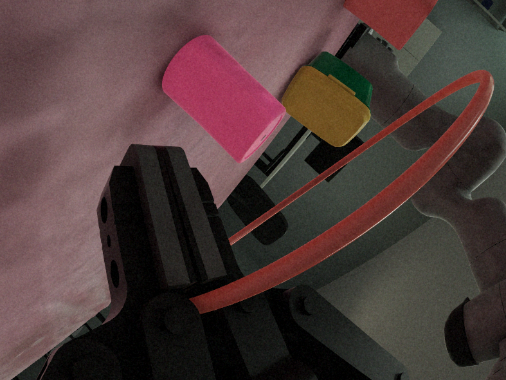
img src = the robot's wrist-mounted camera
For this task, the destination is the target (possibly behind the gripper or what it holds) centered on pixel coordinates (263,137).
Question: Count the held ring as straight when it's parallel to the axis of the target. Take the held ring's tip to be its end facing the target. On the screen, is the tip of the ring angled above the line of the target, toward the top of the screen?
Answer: Yes
